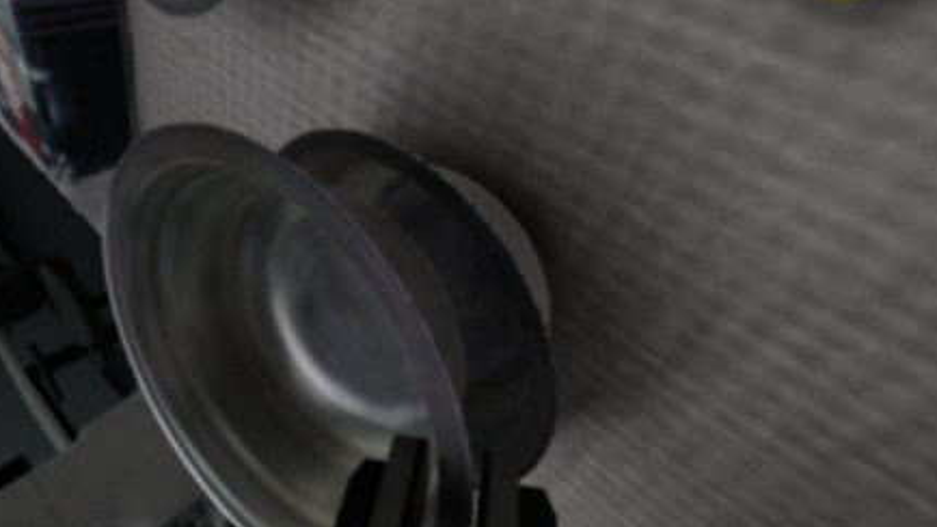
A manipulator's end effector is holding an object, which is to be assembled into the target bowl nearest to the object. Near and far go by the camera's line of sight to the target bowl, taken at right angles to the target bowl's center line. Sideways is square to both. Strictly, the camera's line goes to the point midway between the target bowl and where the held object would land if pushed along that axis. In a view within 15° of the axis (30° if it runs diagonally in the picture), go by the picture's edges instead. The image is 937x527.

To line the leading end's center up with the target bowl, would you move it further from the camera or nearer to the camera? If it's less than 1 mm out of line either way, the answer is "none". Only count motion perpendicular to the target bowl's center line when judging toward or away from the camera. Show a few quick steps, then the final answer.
Leading end at [356, 316], target bowl at [376, 323]
Gap along the axis ≈ 11.2 mm
Pushed straight in, it lands at [380, 300]
Its miss has a component of 16.1 px nearer to the camera
Scale that way ≈ 1.68 px/mm
Offset = 16.1 / 1.68 = 9.6 mm
Answer: Further
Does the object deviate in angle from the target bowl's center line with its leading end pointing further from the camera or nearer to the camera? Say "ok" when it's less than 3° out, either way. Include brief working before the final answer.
If it were straight, the object would be seen about 58° from end-on
It's seen about 49° from end-on
Its tail end leans 58 - 49 = 9° nearer to the camera, so its leading end points further from the camera
Answer: Further
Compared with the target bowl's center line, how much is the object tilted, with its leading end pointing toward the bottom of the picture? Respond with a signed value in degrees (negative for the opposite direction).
1
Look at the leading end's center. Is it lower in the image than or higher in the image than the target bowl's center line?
Higher
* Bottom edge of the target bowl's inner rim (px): [475, 471]
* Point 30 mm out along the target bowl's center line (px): [309, 369]
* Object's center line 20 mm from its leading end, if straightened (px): [308, 348]
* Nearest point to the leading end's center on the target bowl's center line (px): [352, 339]
